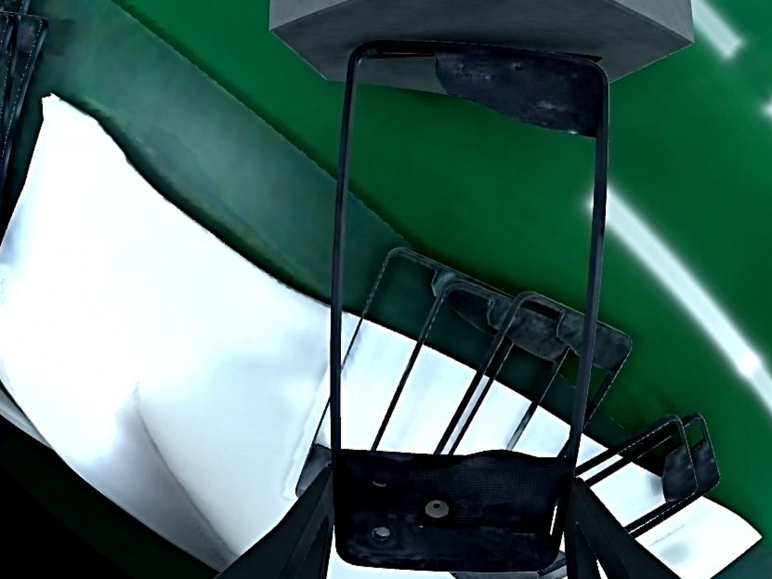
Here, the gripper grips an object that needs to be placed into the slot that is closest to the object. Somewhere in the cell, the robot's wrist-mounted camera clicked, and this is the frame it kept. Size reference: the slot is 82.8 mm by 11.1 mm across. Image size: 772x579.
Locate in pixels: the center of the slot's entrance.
(480, 52)
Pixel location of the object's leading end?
(481, 47)
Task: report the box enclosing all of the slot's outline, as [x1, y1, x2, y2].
[352, 51, 604, 64]
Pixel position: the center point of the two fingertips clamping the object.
(452, 486)
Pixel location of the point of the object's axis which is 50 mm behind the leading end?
(472, 207)
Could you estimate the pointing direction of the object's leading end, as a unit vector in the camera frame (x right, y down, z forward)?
[0.06, -0.98, -0.17]
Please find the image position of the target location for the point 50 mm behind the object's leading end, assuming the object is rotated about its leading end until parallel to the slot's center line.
(483, 208)
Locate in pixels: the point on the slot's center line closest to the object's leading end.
(480, 60)
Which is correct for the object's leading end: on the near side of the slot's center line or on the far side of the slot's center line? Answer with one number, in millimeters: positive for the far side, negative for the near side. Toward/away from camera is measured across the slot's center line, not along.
-16
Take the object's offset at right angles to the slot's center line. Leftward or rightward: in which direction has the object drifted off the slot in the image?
Rightward
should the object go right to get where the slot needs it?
no
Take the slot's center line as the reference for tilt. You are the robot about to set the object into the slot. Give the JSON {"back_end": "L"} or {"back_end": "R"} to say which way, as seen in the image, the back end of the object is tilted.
{"back_end": "L"}
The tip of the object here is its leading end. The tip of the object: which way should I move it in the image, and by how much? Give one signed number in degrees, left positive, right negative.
3.6°
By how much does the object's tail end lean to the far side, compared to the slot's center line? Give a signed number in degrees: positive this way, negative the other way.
-9.0
